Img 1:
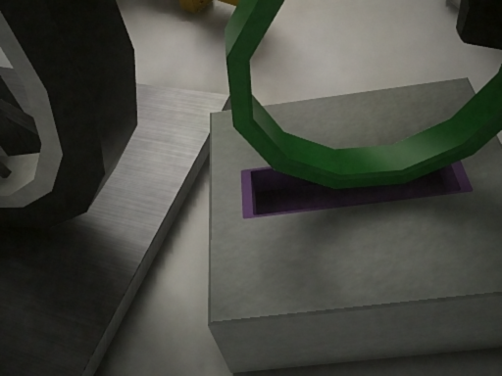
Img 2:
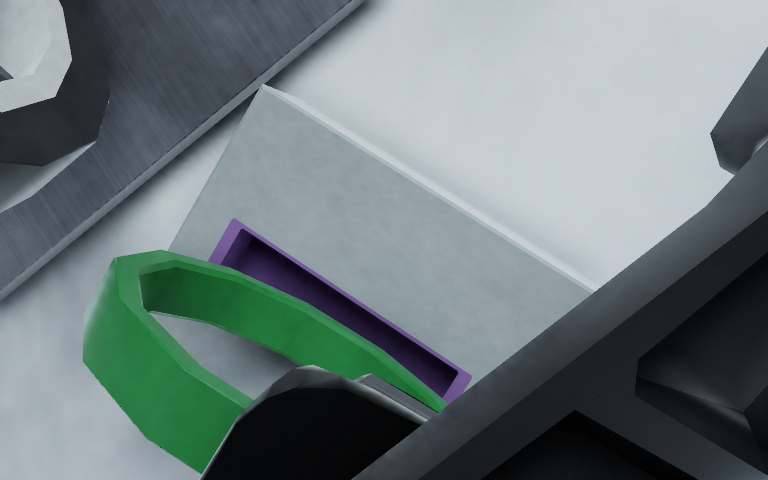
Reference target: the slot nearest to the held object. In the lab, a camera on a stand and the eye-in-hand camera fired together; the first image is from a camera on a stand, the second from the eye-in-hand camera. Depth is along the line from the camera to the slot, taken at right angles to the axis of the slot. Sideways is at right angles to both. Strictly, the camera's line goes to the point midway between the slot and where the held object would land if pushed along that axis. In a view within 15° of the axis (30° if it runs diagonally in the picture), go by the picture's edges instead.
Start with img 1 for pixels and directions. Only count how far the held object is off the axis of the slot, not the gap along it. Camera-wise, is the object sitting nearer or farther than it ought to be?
nearer
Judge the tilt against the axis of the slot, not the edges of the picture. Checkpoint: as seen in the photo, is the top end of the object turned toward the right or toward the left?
right
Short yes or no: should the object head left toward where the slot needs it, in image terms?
Yes
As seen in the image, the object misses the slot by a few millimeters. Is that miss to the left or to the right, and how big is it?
To the right, 4.2 mm
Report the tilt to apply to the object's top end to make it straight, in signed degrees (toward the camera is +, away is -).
+2°
